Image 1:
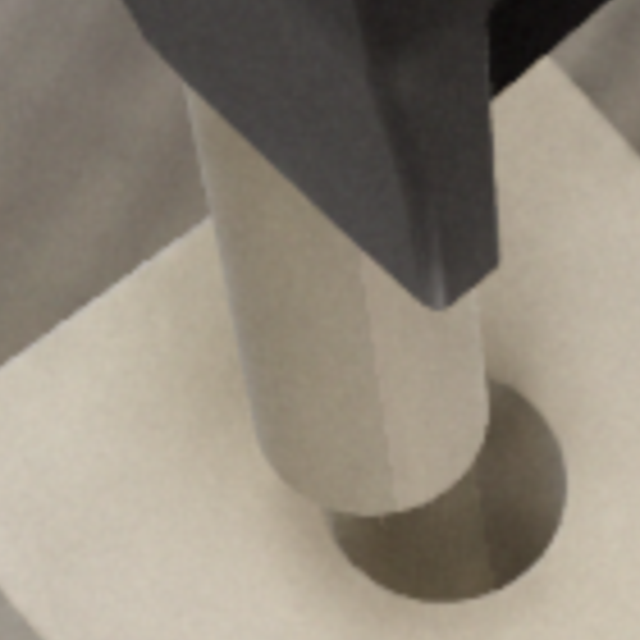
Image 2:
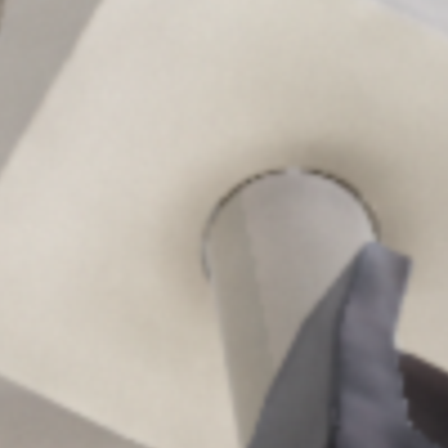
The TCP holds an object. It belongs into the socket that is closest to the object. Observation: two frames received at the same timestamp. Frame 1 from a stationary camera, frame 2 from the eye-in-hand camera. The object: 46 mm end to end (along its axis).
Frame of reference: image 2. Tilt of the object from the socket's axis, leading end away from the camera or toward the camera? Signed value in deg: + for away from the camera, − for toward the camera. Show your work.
If it were straight, the object would be seen about 27° from end-on
It's seen about 26° from end-on
Its tail end leans 27 - 26 = 1° toward the camera, so its leading end points away from the camera
So: 1

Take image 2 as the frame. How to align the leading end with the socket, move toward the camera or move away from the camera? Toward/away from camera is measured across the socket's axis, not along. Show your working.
Image 2: leading end at (289, 243), socket at (292, 249)
Image 1: leading end at (372, 418), socket at (445, 484)
Let g be the gap along the axis, d the offset away from image 2's camera, and s the offset to the right in image 2
s ≈ -0.2 mm
In image 2 it looks -0.3 mm out along the axis: 0.46 g + 0.89 d = -0.3
In image 1 it looks 2.8 mm out along the axis: 0.4 g - 0.49 d + 0.77 s = 2.8
Solving: g = 4.3 mm, d = -2.5 mm
So: Away

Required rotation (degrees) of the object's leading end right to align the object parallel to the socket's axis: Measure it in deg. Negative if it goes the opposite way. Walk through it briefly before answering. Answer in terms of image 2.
Leading end at (289, 243)
10 mm back along its center line: (307, 331)
If it were straight, that would be at (289, 336)
The difference has a component of 18.2 px right
At about 20.17 px/mm, that's 18.2 / 20.17 = 0.9 mm
Its tail end leans asin(0.9 / 10) = 5° that way, so its leading end points left
So: 5
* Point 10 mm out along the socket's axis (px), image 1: (425, 375)
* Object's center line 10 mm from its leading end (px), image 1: (350, 279)
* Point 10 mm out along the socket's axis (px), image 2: (292, 339)
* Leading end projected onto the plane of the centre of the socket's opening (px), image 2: (289, 206)
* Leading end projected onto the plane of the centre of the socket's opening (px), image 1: (381, 464)

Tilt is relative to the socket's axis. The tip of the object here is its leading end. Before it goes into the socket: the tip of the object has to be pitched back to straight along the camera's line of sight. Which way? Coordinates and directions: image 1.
Away from the lens

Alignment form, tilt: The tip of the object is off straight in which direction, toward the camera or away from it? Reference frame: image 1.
The tip is off straight by 5° toward the camera.

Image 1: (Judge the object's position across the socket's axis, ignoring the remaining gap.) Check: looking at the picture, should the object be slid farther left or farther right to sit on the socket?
Farther right

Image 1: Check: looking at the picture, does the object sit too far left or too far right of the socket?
Too far left
